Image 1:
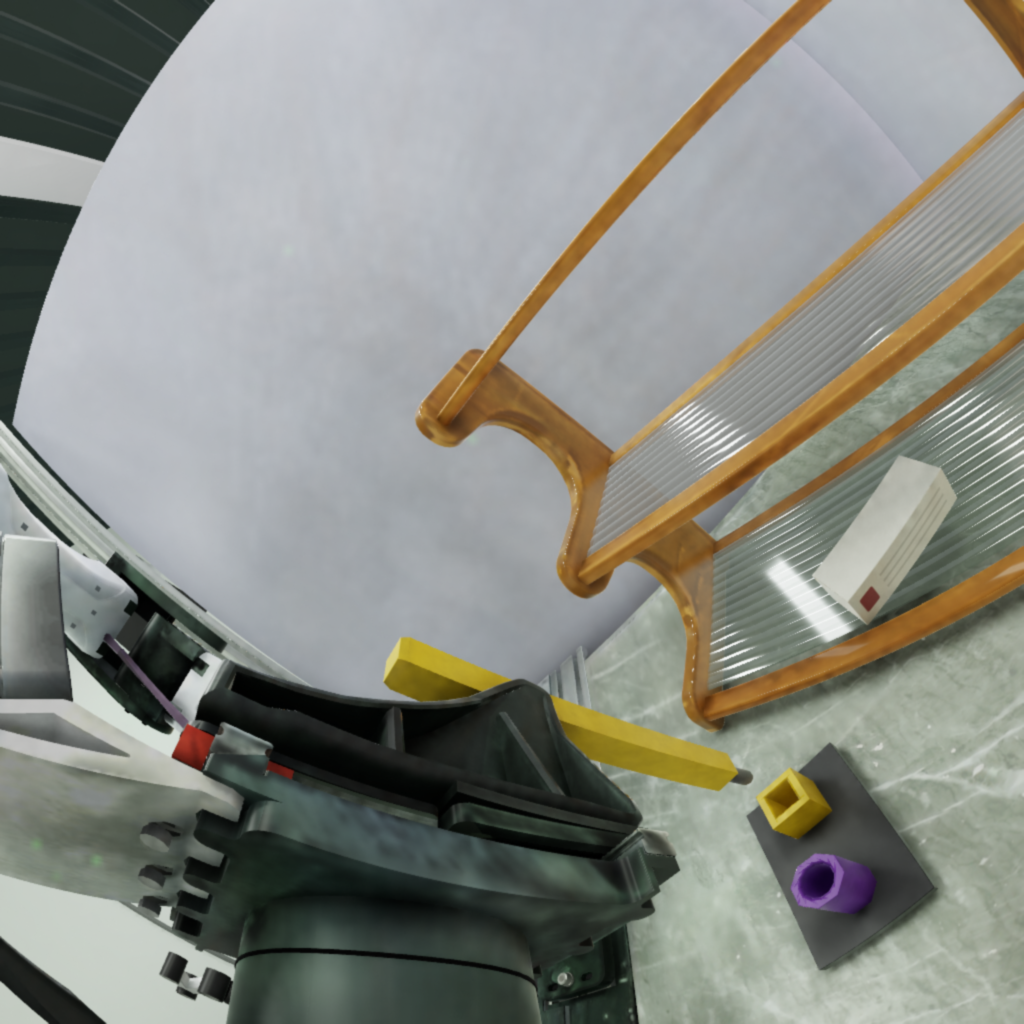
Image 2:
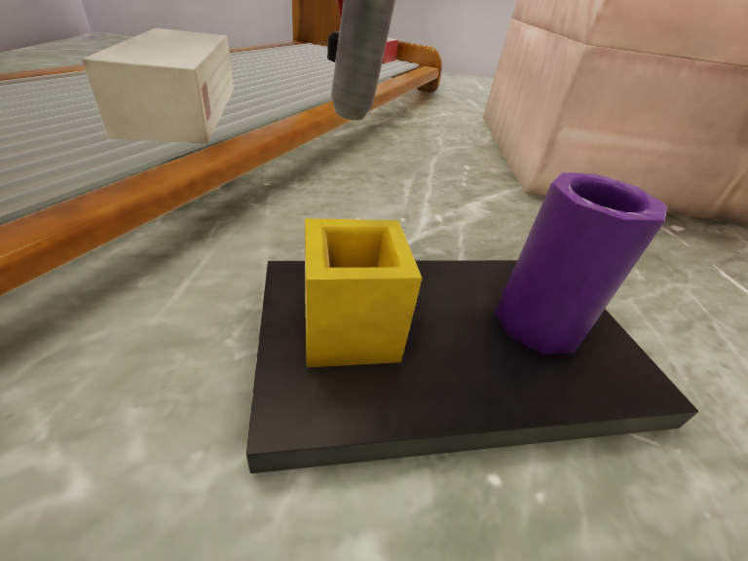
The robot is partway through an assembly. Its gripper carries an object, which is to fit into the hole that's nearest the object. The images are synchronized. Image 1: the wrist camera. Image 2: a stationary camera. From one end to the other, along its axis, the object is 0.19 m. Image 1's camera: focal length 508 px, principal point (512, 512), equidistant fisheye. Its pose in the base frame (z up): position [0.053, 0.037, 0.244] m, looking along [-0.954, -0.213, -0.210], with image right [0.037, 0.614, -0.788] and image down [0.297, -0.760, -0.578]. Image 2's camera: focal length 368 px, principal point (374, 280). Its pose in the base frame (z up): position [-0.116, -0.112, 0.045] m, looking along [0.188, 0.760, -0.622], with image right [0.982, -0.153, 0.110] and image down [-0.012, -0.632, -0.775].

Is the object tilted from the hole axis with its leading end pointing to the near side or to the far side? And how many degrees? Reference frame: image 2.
5.9 degrees to the far side
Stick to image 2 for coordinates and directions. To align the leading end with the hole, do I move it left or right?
Right
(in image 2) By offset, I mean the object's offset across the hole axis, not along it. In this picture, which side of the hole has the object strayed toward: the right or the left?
It has strayed toward the left.
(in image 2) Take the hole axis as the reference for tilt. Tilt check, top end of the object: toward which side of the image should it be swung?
Left
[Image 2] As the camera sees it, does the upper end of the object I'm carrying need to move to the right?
No
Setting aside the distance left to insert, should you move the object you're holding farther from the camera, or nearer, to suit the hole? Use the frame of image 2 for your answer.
Farther
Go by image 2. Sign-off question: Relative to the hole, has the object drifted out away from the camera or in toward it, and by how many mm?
In toward the camera, 1.4 mm
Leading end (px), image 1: (749, 778)
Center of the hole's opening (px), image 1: (781, 798)
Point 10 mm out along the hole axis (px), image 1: (772, 793)
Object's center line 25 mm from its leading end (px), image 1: (719, 771)
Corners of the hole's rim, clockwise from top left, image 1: (764, 797), (786, 777), (799, 798), (776, 818)
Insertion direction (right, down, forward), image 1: [0.79, 0.58, 0.21]
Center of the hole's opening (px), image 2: (358, 245)
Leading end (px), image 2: (349, 114)
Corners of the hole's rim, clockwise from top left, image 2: (322, 227), (386, 228), (399, 265), (326, 266)
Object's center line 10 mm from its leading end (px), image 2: (359, 56)
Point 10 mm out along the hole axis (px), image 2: (362, 209)
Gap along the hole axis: 30.4 mm
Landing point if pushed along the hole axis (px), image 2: (340, 246)
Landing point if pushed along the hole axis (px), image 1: (777, 793)
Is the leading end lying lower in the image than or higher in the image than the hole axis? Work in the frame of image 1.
Higher
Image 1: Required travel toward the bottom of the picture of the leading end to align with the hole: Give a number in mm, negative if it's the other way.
1.3
